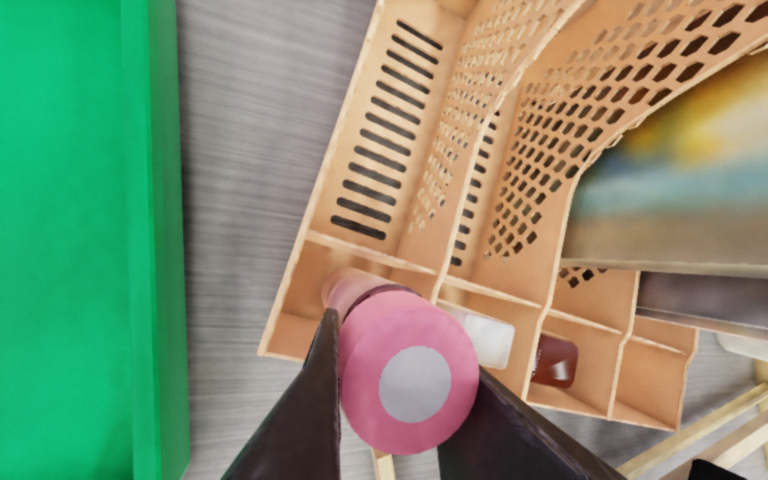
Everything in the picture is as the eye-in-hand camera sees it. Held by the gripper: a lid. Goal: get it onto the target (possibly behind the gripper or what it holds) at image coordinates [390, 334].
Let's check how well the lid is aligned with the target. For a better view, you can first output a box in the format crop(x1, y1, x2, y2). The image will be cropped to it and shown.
crop(300, 230, 520, 450)
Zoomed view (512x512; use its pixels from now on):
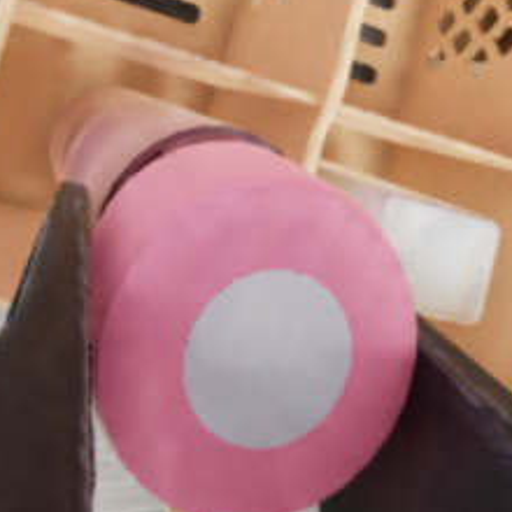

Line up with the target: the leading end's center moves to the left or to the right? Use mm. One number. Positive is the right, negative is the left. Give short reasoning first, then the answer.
Leading end at (218, 276), target at (209, 243)
Gap along the axis ≈ 7.8 mm
Pushed straight on, it lands at (204, 260)
Its miss has a component of 5.6 px to the left
Scale that way ≈ 5.43 px/mm
Offset = 5.6 / 5.43 = 1.0 mm
=> 1.0

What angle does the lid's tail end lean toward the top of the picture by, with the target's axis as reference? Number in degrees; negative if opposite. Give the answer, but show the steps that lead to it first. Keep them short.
Leading end at (218, 276)
20 mm back along its center line: (257, 338)
If it were straight, that would be at (268, 331)
The difference has a component of 5.2 px toward the bottom of the picture
At about 7.75 px/mm, that's 5.2 / 7.75 = 0.7 mm
Its tail end leans asin(0.7 / 20) = 2° that way, so its leading end points toward the top of the picture
=> -2

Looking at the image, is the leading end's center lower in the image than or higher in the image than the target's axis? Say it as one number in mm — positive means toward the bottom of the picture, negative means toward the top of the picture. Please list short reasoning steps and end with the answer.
Leading end at (218, 276), target at (209, 243)
Gap along the axis ≈ 7.8 mm
Pushed straight on, it lands at (204, 260)
Its miss has a component of 16.8 px toward the bottom of the picture
Scale that way ≈ 5.76 px/mm
Offset = 16.8 / 5.76 = 2.9 mm
=> 2.9

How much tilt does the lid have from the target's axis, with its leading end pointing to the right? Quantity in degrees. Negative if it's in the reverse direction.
4

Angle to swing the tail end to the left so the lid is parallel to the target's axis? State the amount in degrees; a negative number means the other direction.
-4

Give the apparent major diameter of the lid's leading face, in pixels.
280 px

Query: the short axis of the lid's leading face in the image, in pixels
253 px

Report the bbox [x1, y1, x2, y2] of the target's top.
[91, 124, 315, 363]

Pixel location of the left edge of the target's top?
(90, 255)

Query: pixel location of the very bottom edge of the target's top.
(209, 364)

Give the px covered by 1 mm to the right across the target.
5.4

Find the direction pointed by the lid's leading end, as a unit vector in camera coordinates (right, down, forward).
[-0.22, 0.00, 0.98]

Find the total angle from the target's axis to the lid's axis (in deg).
5°
